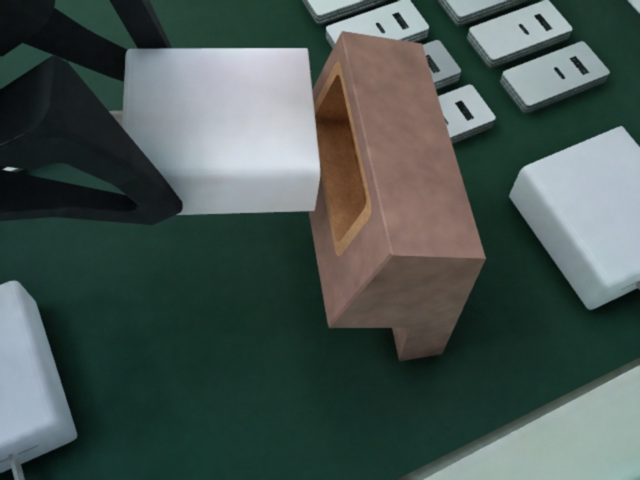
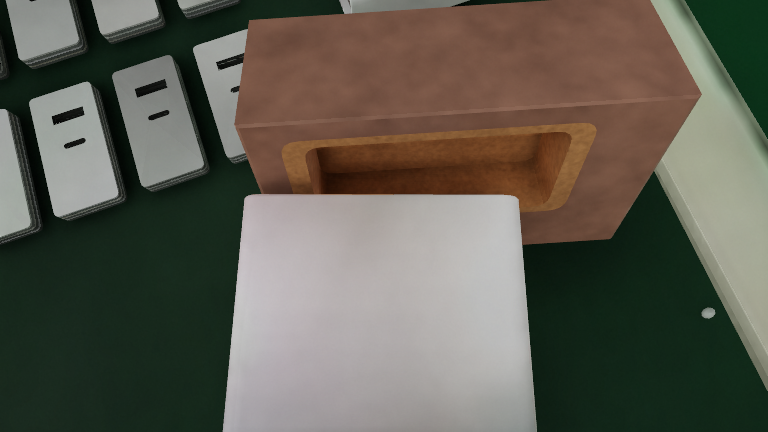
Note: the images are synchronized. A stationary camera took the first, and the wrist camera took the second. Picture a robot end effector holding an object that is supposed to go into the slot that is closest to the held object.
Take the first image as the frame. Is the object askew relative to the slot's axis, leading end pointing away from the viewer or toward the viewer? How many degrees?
toward, 14.2°
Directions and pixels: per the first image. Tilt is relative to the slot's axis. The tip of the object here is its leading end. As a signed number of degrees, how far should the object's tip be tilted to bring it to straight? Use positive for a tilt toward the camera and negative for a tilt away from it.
-14.2°
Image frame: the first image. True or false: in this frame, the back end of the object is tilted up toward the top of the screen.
False
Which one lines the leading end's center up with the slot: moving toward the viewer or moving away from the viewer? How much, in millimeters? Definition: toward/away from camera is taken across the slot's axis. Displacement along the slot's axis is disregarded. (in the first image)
toward, 9 mm
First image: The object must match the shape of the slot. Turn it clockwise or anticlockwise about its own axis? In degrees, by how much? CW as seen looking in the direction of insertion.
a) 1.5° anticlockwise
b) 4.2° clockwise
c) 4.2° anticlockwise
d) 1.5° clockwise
a
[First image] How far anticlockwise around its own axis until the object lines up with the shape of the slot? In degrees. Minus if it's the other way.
1.5
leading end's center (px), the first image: x=310, y=129
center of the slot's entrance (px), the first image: x=337, y=157
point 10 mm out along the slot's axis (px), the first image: x=310, y=155
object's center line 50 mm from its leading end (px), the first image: x=164, y=131
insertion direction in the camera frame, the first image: [0.93, 0.04, 0.37]
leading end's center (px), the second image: x=381, y=215
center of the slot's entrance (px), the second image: x=436, y=179
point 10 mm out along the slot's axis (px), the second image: x=441, y=217
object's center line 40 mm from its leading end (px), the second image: x=380, y=415
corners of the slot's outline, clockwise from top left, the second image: x=302, y=148, x=575, y=130, x=546, y=205, x=320, y=220
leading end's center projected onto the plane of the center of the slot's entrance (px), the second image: x=380, y=187
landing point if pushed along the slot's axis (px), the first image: x=330, y=131
